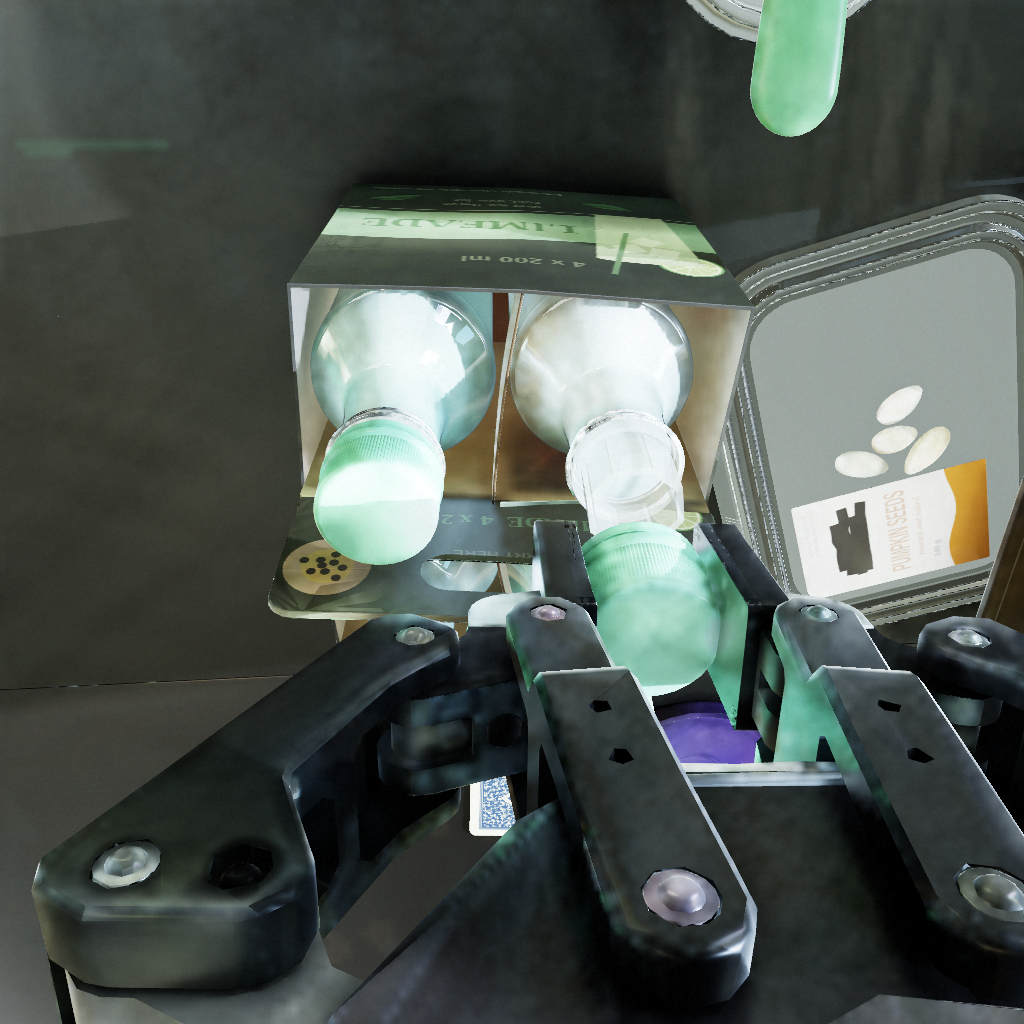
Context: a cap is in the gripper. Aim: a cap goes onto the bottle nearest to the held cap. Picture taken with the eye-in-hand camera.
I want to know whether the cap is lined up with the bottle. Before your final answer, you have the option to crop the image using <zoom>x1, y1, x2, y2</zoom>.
<zoom>510, 400, 790, 680</zoom>
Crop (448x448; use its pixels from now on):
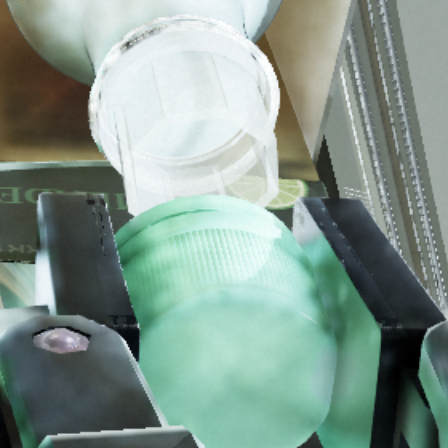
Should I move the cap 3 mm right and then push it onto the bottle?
Yes. It's already straight, so go ahead.
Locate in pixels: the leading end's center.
(198, 285)
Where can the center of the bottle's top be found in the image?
(201, 176)
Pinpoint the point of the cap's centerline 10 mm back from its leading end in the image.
(211, 337)
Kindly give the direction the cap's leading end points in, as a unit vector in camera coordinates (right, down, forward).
[-0.03, -0.50, 0.86]
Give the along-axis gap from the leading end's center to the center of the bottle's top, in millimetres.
22
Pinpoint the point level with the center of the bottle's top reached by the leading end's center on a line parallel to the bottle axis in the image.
(175, 185)
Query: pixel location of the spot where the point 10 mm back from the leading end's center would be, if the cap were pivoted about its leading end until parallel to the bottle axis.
(210, 340)
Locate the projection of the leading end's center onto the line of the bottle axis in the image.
(227, 276)
